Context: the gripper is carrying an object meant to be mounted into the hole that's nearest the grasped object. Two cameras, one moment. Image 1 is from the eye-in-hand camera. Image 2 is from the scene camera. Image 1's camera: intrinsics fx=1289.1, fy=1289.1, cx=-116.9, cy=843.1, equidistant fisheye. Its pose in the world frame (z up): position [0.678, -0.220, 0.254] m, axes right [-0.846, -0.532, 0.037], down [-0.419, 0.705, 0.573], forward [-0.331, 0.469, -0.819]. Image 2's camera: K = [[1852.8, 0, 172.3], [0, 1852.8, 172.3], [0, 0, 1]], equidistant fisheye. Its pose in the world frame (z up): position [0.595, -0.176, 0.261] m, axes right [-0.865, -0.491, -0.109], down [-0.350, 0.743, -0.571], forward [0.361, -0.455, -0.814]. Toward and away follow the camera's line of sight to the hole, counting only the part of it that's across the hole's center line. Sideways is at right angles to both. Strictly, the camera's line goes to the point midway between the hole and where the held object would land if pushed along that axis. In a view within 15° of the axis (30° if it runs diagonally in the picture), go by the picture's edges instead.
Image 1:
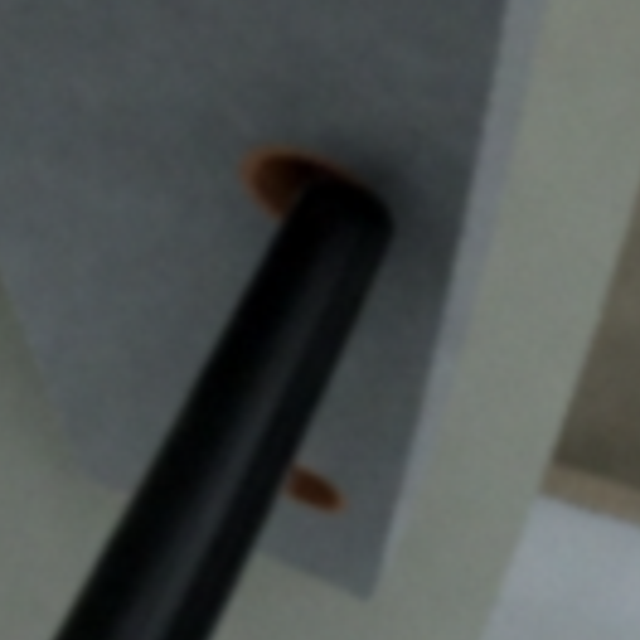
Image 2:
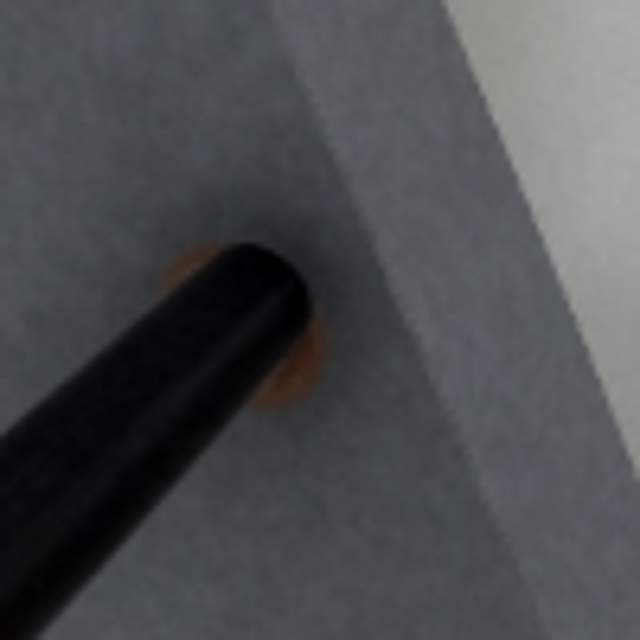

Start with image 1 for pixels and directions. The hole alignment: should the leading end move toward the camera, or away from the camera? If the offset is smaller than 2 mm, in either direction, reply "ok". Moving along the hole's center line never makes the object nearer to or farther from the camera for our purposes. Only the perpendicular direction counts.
away
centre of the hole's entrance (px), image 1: [312, 198]
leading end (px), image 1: [350, 204]
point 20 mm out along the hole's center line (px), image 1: [227, 373]
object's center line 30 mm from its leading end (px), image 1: [212, 485]
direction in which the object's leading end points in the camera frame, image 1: [0.47, -0.88, -0.05]
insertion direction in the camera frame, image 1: [0.46, -0.89, -0.04]
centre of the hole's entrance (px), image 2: [242, 327]
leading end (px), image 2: [263, 292]
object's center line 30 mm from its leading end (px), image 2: [42, 509]
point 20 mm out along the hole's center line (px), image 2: [107, 463]
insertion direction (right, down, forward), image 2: [0.49, -0.40, 0.78]
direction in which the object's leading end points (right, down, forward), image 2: [0.49, -0.41, 0.77]
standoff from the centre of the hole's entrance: 1 mm
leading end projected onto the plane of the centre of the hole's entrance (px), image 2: [269, 286]
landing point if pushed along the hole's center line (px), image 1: [354, 196]
